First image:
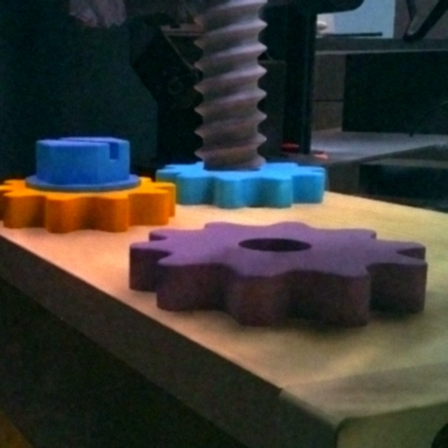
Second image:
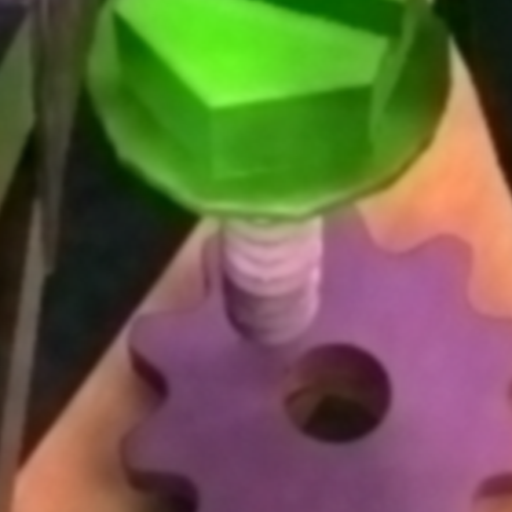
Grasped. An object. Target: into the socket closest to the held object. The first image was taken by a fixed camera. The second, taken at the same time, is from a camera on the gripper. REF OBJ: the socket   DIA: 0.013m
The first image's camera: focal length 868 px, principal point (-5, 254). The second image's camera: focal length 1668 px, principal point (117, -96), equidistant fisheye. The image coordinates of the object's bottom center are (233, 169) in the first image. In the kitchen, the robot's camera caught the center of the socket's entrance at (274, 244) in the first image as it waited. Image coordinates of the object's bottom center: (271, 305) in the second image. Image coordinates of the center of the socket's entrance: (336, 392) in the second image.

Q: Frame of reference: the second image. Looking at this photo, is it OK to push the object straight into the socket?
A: No. Shift the object 8.1 mm right and 4.6 mm to the near side. Then slide it straight in.
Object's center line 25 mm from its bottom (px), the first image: (234, 29)
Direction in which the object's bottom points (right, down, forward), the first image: [0.05, 0.98, 0.18]
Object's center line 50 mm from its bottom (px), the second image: (268, 54)
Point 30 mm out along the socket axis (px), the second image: (345, 285)
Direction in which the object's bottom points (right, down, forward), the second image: [0.08, 0.65, 0.75]
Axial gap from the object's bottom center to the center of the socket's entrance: 14.8 mm
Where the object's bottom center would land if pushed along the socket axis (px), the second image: (271, 356)
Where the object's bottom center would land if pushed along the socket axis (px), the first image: (231, 248)
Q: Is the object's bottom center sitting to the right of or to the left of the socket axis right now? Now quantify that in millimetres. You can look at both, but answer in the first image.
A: Left, 7.8 mm
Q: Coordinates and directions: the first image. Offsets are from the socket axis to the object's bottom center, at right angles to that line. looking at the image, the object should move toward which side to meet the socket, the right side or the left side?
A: the right side
